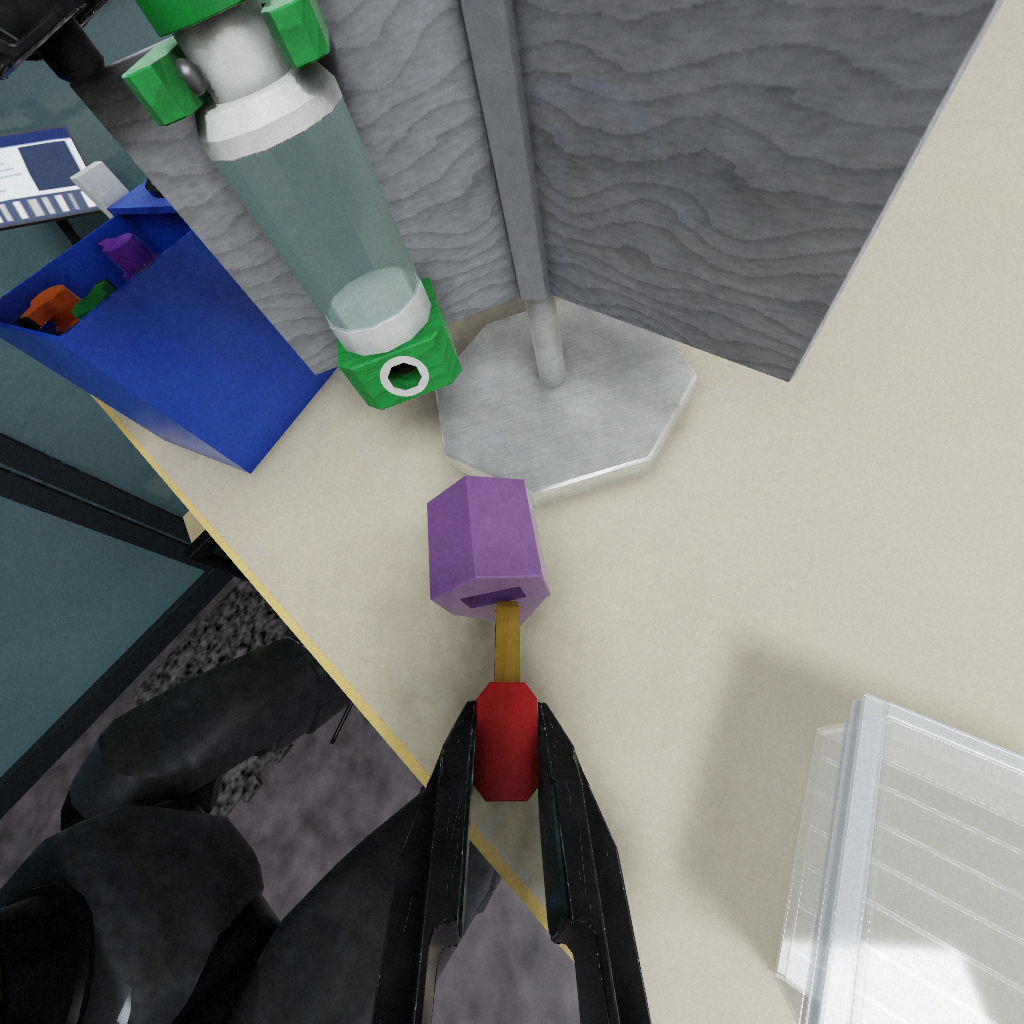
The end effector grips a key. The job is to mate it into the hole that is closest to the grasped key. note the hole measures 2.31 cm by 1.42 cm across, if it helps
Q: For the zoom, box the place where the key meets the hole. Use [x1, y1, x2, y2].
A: [410, 560, 670, 820]
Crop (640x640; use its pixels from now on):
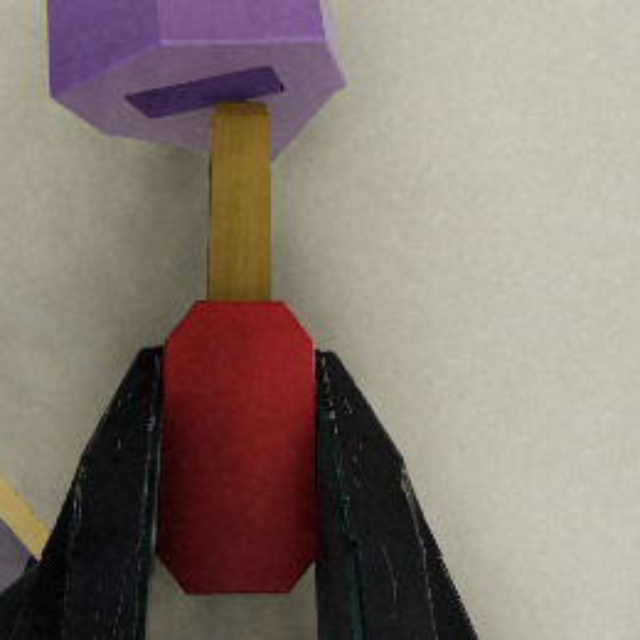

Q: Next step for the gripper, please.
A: Tilt the key's tail end 8° right, pivoting on its leading end. Twist it 16° counterclockwise, as seen from its tail end. Shift the key 5 mm left. Then slide it straight in.

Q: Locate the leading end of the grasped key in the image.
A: (240, 102)

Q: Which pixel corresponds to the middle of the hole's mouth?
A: (206, 93)

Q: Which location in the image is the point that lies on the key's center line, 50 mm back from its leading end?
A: (237, 487)

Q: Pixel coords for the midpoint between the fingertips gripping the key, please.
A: (236, 355)

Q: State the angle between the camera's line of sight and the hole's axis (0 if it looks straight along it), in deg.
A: 72°

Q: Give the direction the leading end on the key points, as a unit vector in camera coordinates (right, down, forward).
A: [0.00, -0.87, 0.50]

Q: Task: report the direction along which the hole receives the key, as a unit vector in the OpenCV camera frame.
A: [-0.14, -0.85, 0.50]

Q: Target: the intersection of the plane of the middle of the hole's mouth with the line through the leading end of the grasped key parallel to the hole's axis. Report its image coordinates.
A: (238, 88)

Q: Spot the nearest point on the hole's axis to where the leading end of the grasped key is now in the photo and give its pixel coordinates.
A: (208, 107)
